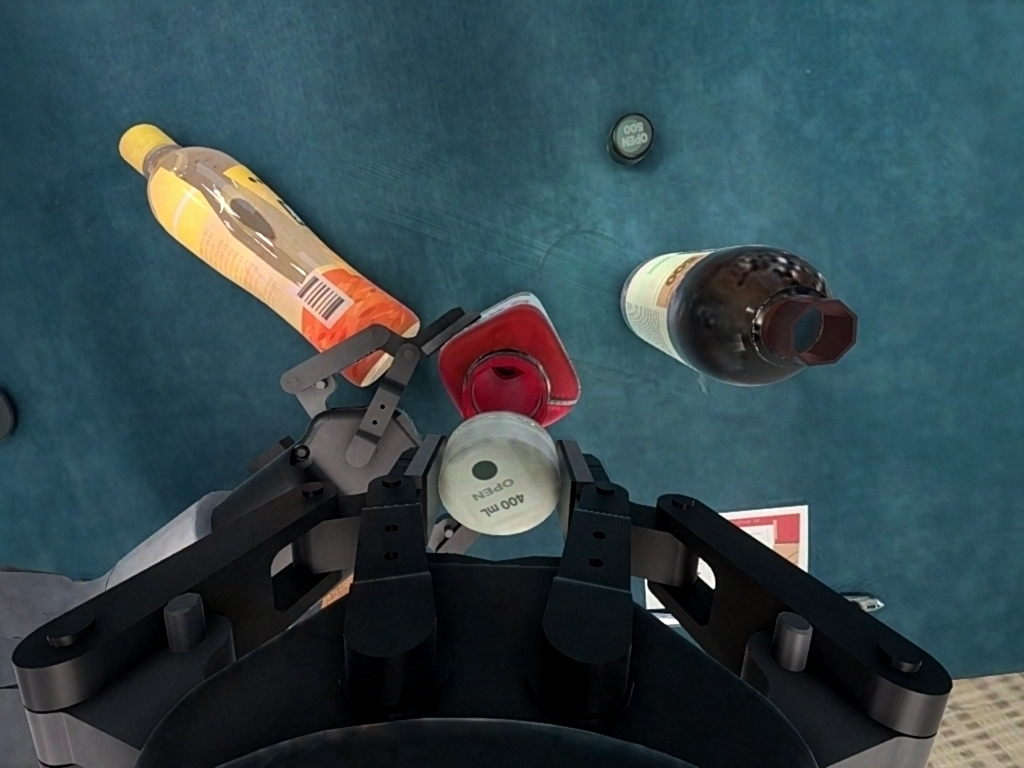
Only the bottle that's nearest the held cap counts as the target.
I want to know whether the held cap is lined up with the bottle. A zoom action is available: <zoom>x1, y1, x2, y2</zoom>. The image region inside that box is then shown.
<zoom>320, 280, 590, 550</zoom>
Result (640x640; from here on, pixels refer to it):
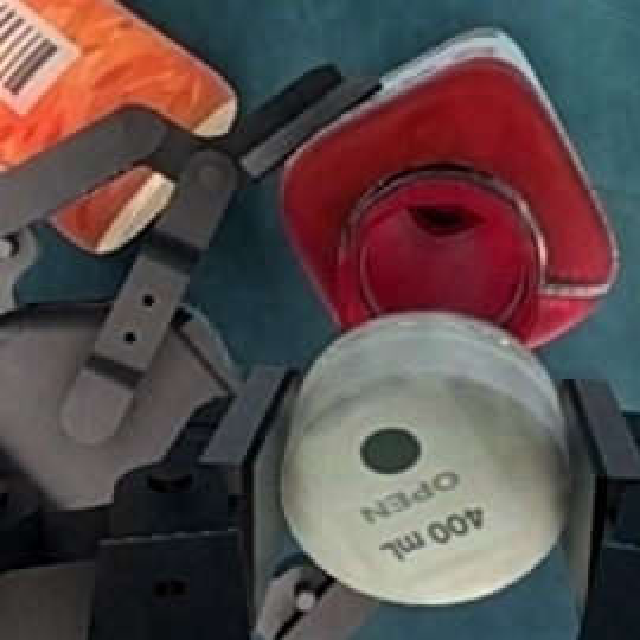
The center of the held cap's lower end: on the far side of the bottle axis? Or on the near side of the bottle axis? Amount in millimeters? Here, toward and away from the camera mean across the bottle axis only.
14.5 mm to the far side
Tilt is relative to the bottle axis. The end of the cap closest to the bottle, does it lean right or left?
It leans left.
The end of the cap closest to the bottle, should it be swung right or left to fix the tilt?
It should be swung right.
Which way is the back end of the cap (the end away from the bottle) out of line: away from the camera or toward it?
Away from the camera
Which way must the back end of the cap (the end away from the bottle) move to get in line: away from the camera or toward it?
Toward it
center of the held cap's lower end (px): (429, 424)
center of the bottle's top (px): (438, 295)
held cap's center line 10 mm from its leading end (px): (427, 465)
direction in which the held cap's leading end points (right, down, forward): [0.01, -0.44, 0.90]
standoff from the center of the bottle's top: 19.8 mm
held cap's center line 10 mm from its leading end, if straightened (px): (425, 452)
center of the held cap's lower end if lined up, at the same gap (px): (432, 333)
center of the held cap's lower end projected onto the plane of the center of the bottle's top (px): (435, 376)
